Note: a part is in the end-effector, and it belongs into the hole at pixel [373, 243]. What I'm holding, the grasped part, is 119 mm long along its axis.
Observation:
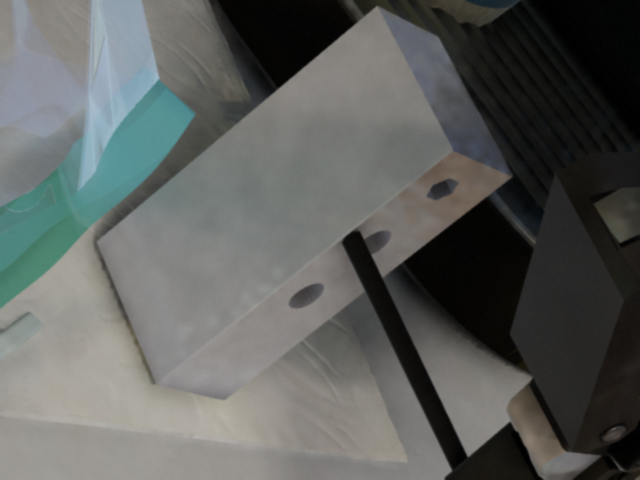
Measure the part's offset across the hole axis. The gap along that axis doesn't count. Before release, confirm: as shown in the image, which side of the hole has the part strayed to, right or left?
Left
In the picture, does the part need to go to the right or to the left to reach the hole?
It needs to go to the right.
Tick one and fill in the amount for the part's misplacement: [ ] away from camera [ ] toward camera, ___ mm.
Toward camera, 7.3 mm
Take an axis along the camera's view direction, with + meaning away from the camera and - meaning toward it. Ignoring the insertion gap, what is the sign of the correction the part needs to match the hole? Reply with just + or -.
+
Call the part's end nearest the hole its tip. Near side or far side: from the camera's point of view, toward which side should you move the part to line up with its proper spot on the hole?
Far side
